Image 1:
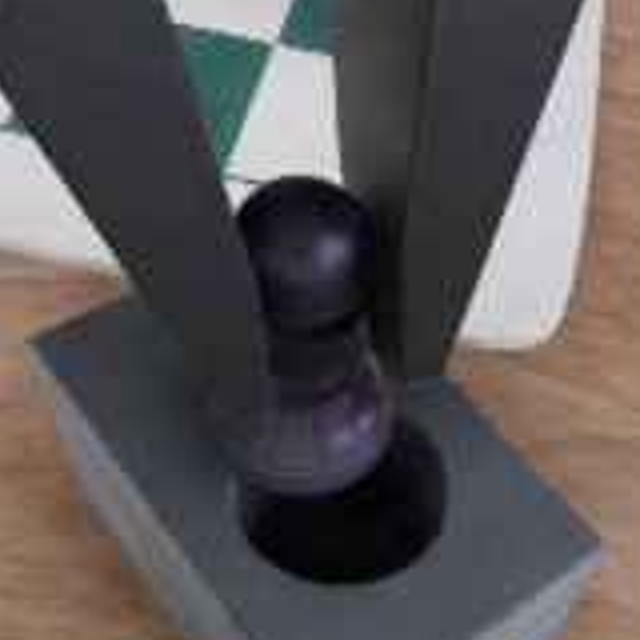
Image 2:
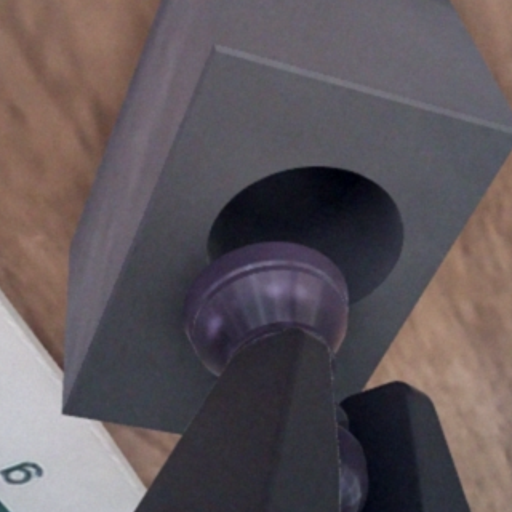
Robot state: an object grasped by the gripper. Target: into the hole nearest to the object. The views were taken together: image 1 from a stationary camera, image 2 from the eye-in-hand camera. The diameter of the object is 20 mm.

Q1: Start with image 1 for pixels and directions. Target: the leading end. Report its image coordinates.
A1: (300, 415)
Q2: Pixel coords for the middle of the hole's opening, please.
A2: (341, 486)
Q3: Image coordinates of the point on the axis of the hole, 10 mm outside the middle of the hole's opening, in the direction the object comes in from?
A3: (345, 432)
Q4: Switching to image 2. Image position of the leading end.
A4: (265, 306)
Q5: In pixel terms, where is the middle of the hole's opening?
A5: (305, 246)
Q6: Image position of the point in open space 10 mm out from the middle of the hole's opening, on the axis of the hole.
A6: (319, 306)
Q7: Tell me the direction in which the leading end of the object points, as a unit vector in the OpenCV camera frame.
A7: [-0.14, -0.54, 0.83]
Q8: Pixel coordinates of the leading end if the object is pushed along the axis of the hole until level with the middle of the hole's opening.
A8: (264, 301)
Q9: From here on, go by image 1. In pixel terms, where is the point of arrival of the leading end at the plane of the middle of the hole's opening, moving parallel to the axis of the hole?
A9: (300, 419)
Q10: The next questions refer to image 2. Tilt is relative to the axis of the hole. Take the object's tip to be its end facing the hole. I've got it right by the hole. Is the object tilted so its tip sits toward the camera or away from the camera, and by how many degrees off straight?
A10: Tip away from the camera, 2°
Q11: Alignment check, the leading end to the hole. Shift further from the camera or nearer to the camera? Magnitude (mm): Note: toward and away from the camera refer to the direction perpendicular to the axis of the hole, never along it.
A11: 7.4 mm nearer
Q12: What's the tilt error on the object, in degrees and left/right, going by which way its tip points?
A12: 3° left
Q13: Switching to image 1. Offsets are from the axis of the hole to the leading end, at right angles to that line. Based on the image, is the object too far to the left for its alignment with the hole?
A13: Yes
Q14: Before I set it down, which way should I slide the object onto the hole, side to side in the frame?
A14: Right
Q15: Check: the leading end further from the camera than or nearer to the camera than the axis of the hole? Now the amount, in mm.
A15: 8.4 mm further
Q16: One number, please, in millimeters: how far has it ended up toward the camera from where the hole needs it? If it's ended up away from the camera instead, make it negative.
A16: -8.4 mm
